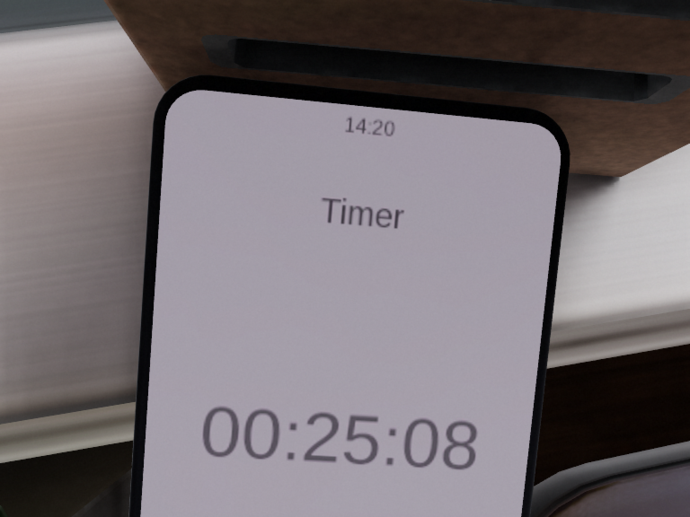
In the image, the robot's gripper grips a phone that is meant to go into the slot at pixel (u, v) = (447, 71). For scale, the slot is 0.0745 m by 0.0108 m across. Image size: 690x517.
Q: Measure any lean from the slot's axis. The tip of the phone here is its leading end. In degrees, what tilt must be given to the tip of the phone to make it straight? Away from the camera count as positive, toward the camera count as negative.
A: +11°
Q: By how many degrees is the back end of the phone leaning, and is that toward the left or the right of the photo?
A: 2°, toward the left.
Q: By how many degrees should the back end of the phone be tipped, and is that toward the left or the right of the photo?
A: 2°, toward the right.
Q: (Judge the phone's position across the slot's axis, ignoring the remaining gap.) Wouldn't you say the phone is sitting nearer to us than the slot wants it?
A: No
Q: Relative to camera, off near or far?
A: Far
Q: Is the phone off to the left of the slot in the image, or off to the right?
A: It's off to the left.
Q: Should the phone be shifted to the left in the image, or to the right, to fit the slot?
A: It should be shifted to the right.
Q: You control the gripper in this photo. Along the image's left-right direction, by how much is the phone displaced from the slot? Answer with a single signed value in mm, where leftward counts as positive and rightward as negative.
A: +13.3 mm
